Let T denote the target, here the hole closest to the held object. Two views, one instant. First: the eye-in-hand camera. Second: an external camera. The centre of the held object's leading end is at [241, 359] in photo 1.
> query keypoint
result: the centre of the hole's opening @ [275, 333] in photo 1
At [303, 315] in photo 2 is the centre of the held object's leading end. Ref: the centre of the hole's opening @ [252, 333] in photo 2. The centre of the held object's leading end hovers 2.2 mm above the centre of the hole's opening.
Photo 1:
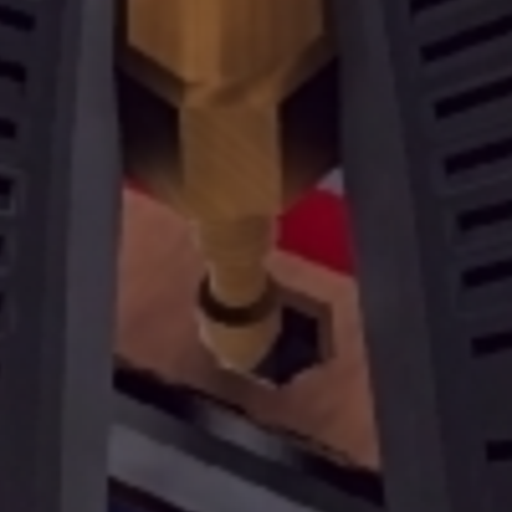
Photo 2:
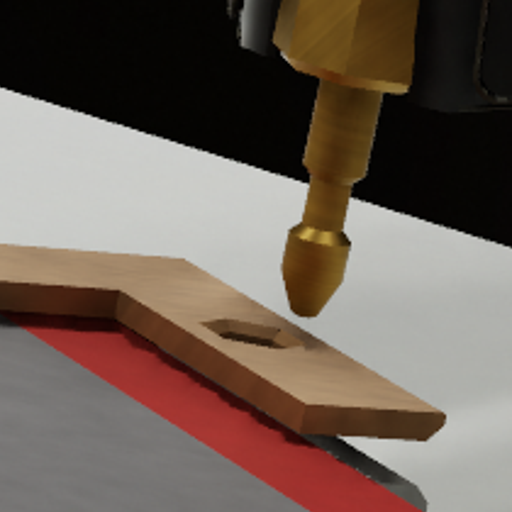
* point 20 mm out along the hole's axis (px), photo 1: [272, 157]
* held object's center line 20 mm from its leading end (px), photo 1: [232, 179]
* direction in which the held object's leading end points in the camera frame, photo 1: [0.03, 0.78, 0.63]
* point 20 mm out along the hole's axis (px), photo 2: [294, 127]
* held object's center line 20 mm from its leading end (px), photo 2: [346, 110]
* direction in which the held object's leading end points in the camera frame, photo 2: [-0.21, 0.95, 0.22]
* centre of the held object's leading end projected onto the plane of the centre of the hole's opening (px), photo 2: [298, 338]
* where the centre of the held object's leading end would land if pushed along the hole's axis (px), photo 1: [242, 378]

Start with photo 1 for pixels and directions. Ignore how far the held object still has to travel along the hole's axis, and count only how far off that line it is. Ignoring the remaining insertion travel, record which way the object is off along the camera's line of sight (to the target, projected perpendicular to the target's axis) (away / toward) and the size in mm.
Toward, 4.1 mm

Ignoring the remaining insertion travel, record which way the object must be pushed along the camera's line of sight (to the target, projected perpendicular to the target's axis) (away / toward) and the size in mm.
Away, 4.1 mm

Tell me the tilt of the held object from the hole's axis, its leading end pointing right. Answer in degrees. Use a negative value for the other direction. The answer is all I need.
0.6

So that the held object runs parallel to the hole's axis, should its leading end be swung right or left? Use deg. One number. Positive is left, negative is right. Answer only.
0.6

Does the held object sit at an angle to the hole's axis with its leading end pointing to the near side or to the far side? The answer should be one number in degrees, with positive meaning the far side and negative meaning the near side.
-0.3

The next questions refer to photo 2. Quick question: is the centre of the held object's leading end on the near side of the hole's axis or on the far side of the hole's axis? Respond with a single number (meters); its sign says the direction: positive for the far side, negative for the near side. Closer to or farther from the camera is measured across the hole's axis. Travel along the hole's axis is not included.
0.0022

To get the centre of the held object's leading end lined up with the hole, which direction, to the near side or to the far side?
near side
